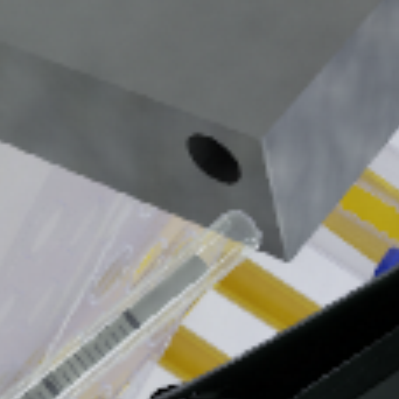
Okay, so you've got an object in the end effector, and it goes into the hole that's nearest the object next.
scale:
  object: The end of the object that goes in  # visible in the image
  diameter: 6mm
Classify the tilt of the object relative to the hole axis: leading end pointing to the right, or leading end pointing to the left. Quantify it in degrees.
right, 10°

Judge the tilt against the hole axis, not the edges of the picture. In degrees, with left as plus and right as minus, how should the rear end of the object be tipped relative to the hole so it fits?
-10°

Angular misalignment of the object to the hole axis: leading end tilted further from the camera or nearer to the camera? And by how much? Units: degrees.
nearer, 19°

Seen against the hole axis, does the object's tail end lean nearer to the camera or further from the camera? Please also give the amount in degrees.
further, 19°

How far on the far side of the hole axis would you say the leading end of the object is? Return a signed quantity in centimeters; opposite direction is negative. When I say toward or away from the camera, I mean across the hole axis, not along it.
0.09

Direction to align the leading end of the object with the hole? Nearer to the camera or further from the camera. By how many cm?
nearer, 0.09 cm

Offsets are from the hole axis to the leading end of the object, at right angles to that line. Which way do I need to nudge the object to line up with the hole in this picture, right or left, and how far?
Left, 8.8 mm

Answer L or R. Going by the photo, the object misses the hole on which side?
R

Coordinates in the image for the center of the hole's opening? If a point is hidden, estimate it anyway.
(213, 159)

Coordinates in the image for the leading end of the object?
(251, 222)

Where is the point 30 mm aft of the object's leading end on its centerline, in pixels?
(65, 375)

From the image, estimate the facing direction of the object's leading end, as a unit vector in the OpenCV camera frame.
[0.77, -0.62, 0.14]

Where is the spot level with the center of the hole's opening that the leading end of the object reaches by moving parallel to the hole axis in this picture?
(264, 207)

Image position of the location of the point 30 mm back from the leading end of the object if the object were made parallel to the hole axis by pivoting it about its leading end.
(106, 394)
